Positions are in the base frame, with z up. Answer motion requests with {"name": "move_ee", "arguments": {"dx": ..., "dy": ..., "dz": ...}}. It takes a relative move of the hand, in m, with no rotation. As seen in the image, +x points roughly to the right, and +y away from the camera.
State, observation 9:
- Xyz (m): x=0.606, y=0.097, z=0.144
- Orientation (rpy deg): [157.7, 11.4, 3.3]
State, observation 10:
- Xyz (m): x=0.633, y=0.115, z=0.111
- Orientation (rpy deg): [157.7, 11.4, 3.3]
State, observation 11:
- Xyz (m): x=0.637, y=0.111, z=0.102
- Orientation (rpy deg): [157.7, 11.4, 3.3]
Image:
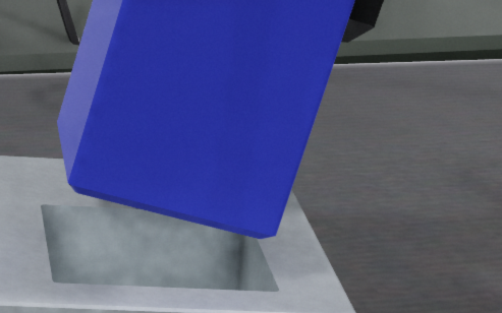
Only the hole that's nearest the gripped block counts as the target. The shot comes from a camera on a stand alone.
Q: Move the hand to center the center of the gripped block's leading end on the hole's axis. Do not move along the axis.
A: {"name": "move_ee", "arguments": {"dx": 0.000, "dy": -0.003, "dz": 0.000}}
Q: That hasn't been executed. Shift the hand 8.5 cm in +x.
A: {"name": "move_ee", "arguments": {"dx": 0.085, "dy": 0.000, "dz": 0.000}}
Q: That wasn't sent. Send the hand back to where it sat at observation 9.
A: {"name": "move_ee", "arguments": {"dx": -0.031, "dy": -0.014, "dz": 0.042}}
